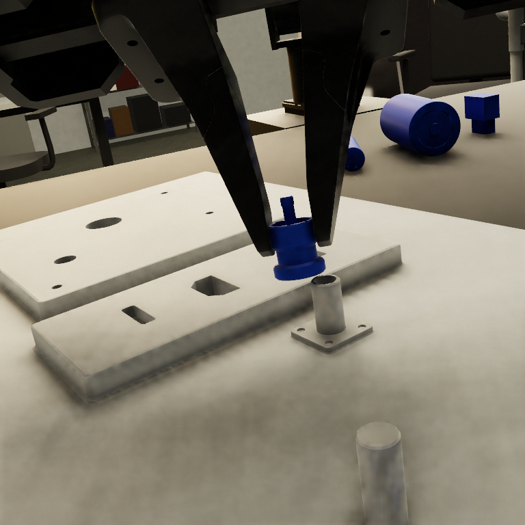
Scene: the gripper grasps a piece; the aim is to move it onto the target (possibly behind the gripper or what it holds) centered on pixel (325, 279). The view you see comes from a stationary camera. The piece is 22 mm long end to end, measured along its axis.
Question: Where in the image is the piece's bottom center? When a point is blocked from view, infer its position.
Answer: (300,273)
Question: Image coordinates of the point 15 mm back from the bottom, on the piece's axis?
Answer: (290,221)
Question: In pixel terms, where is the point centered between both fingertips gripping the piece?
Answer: (300,248)
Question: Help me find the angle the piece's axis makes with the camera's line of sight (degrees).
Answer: 78
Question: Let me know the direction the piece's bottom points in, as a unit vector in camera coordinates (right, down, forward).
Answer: [0.19, 0.96, 0.19]
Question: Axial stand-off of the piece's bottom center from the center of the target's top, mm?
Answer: 2 mm
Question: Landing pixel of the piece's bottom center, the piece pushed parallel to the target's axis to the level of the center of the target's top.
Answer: (301,280)
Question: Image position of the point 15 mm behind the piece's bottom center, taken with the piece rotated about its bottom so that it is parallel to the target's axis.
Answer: (293,223)
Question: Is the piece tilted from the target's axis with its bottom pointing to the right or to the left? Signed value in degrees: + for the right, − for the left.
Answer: 3
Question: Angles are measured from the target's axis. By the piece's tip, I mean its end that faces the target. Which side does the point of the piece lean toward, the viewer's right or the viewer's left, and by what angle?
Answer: The viewer's right, 3°
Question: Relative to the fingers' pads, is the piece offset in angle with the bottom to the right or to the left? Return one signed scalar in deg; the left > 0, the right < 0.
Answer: 0
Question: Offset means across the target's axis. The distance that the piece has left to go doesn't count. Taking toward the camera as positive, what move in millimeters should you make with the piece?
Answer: 2 mm
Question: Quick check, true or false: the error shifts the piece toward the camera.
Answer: False
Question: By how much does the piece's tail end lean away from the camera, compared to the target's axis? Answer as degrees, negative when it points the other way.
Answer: 9
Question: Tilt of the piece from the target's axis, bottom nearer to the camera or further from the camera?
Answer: Nearer
